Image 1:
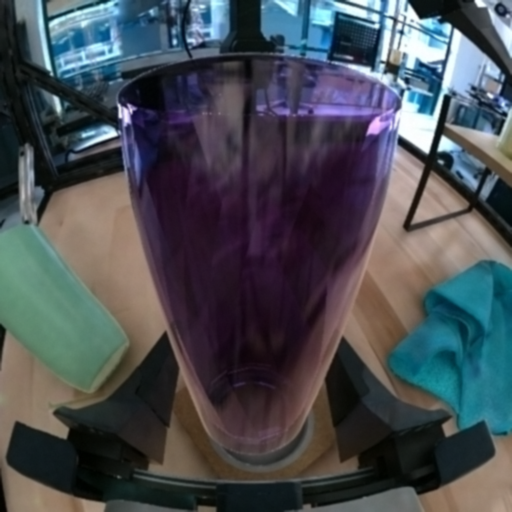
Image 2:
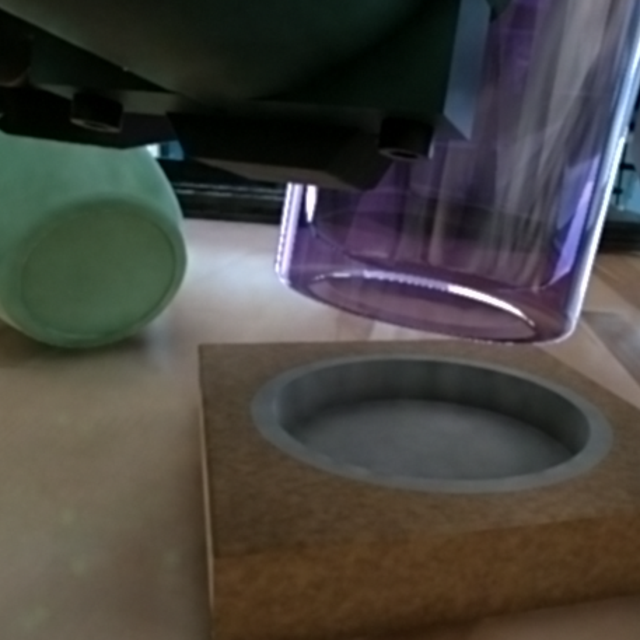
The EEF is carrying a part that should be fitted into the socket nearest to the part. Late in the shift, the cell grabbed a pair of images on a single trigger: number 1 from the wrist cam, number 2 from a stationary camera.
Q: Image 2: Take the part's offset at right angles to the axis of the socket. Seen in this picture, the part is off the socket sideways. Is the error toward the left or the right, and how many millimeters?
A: Toward the left, 3.6 mm

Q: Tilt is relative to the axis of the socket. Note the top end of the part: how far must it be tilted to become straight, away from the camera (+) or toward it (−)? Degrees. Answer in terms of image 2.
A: -24°

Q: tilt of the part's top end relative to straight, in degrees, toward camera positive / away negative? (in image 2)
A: -24°

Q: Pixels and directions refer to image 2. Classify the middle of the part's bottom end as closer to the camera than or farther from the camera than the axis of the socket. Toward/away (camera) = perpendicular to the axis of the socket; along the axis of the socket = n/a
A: farther

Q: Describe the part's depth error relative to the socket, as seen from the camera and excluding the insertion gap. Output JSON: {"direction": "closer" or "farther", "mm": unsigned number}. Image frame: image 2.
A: {"direction": "farther", "mm": 6.3}

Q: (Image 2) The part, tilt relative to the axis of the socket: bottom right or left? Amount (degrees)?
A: 7° left
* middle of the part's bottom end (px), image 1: [252, 410]
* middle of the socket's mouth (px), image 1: [260, 421]
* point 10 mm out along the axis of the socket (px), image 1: [261, 419]
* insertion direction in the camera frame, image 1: [-0.03, 0.66, 0.75]
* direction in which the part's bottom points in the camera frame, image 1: [-0.02, 0.92, 0.40]
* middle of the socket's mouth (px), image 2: [431, 406]
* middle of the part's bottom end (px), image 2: [421, 310]
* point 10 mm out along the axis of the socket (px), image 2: [435, 360]
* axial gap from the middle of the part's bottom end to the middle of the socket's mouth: 18.6 mm
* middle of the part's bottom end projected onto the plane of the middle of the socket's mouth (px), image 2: [415, 394]
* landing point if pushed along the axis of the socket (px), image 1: [252, 414]

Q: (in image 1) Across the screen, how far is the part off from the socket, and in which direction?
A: 5.3 mm to the left

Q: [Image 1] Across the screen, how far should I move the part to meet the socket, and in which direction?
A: 5.3 mm to the right
